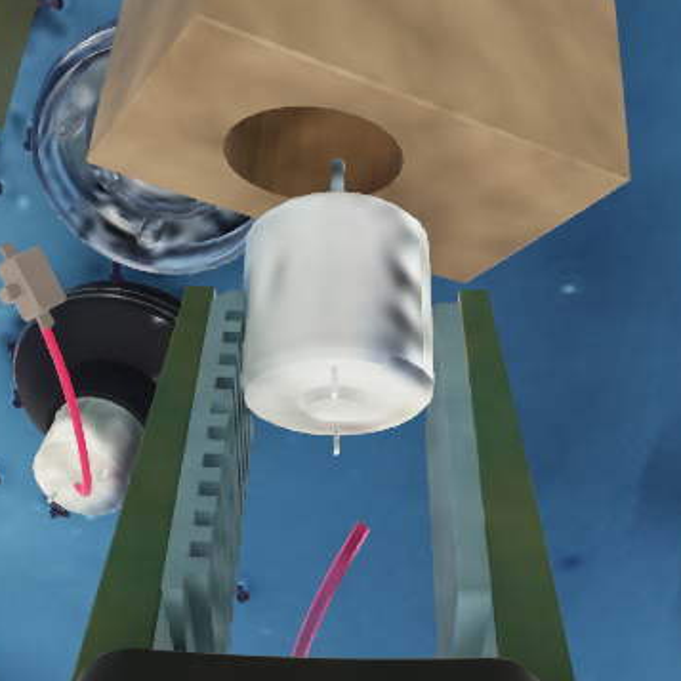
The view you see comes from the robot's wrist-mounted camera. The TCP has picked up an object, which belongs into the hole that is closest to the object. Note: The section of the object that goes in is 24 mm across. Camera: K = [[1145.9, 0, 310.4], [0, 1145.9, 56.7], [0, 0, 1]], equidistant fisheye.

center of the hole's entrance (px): (312, 157)
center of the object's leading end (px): (337, 162)
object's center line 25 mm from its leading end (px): (336, 320)
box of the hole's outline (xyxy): [223, 106, 403, 201]
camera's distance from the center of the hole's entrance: 16.9 cm
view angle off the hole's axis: 59°
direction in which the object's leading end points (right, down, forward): [0.02, -0.74, 0.67]
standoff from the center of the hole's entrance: 5.5 mm
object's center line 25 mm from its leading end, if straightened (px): (323, 328)
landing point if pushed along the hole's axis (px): (340, 129)
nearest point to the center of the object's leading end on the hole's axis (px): (309, 189)
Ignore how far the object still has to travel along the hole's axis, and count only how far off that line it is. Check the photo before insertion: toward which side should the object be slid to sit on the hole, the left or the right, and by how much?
The left, 3.6 mm
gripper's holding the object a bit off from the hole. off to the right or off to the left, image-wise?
to the right
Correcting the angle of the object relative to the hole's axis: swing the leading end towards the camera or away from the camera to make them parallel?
towards
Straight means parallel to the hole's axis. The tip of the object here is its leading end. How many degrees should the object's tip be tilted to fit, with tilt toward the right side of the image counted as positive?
3°
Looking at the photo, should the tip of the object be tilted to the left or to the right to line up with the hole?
To the right.
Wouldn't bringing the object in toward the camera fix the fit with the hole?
No
